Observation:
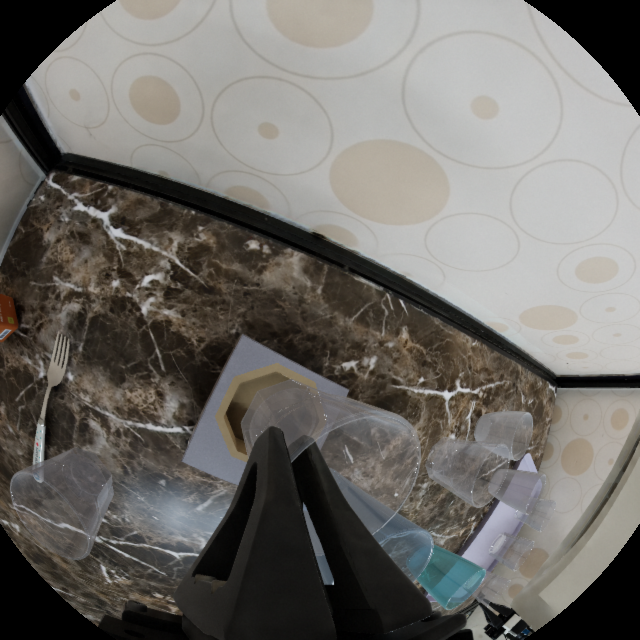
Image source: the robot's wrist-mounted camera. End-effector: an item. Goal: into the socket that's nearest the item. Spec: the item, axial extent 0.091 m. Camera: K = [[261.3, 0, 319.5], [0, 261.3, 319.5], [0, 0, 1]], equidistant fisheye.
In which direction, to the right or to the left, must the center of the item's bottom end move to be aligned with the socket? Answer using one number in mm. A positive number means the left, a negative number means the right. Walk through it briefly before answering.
Leading end at (286, 422), socket at (273, 419)
Gap along the axis ≈ 7.0 mm
Pushed straight in, it lands at (284, 419)
Its miss has a component of 10.9 px to the right
Scale that way ≈ 1.31 px/mm
Offset = 10.9 / 1.31 = 8.3 mm
Answer: 8.3
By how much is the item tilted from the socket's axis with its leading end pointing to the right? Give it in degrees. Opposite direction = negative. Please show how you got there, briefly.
Leading end at (286, 422)
50 mm back along its center line: (315, 455)
If it were straight, that would be at (307, 445)
The difference has a component of 8.6 px to the right
At about 1.72 px/mm, that's 8.6 / 1.72 = 5.0 mm
Its rear end leans asin(5.0 / 50) = 6° that way, so its leading end points to the left
Answer: -6
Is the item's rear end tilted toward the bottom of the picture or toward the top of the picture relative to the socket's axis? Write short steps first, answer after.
Leading end at (286, 422)
50 mm back along its center line: (315, 455)
If it were straight, that would be at (307, 445)
The difference has a component of 11.5 px toward the bottom of the picture
At about 1.6 px/mm, that's 11.5 / 1.6 = 7.2 mm
Its rear end leans asin(7.2 / 50) = 8° that way, so its leading end points toward the top of the picture
Answer: down
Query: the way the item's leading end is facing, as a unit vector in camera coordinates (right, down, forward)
[-0.44, -0.04, 0.90]
